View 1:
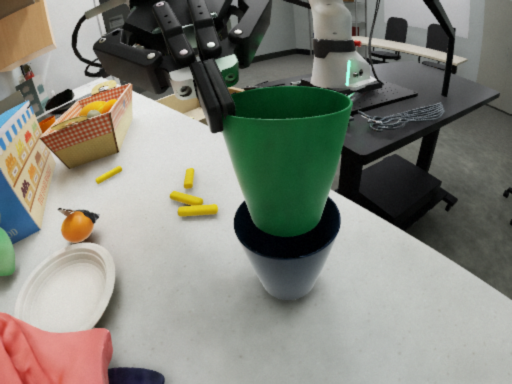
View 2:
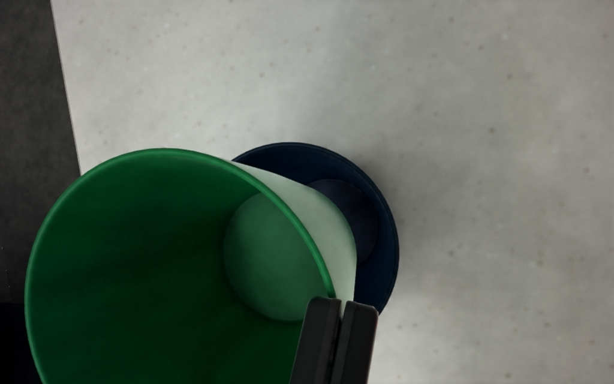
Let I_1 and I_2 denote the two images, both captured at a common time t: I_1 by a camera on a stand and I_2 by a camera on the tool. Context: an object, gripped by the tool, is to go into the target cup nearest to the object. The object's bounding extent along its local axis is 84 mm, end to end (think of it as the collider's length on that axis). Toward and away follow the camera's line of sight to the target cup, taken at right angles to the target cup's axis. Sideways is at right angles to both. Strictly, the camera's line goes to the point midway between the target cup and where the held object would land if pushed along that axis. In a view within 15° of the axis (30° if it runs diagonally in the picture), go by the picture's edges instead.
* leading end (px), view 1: [286, 212]
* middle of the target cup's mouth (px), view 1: [287, 216]
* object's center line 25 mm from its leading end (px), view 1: [285, 183]
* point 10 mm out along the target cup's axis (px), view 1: [286, 206]
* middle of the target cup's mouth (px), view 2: [288, 250]
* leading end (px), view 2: [286, 253]
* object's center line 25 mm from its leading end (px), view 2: [262, 269]
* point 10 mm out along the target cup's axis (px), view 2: [281, 254]
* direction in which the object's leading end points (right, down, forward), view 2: [0.28, -0.10, 0.95]
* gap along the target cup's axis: 3.1 mm
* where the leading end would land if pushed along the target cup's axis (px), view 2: [289, 252]
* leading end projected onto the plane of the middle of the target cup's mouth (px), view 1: [286, 215]

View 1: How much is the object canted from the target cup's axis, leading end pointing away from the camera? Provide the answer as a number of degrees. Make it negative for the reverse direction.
-5

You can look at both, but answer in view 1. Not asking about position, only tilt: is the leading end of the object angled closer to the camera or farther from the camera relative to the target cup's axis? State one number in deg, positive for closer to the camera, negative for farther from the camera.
5

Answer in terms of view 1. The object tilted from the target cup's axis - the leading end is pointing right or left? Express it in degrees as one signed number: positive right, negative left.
-1

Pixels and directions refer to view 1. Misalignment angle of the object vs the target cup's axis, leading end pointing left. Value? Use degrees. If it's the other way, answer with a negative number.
1
